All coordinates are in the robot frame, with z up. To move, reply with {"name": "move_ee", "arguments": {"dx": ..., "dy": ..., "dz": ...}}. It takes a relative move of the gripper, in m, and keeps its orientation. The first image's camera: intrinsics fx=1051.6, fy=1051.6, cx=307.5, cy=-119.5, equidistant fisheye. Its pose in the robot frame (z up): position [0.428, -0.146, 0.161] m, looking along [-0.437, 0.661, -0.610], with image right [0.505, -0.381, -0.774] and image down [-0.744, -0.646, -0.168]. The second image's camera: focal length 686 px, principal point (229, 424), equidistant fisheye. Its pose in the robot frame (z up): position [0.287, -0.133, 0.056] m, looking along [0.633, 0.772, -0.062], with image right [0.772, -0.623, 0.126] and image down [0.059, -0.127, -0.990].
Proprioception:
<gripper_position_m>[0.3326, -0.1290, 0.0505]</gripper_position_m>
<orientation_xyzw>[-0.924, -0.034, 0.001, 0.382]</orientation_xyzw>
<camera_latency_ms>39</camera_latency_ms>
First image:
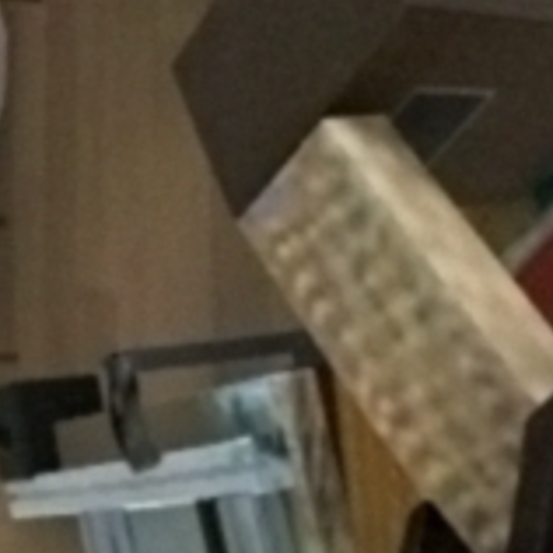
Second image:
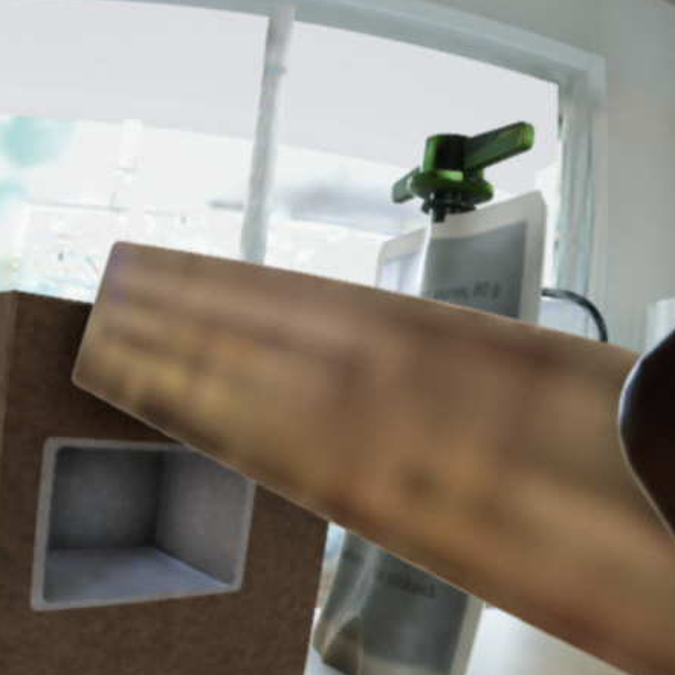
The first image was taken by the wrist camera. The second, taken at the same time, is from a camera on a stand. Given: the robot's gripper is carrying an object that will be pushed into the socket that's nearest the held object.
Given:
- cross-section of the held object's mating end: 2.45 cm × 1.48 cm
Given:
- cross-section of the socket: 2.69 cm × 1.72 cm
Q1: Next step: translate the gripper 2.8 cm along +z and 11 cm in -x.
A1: {"name": "move_ee", "arguments": {"dx": -0.1100, "dy": 0.0000, "dz": 0.0280}}

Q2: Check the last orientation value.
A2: [-0.924, -0.034, 0.001, 0.382]
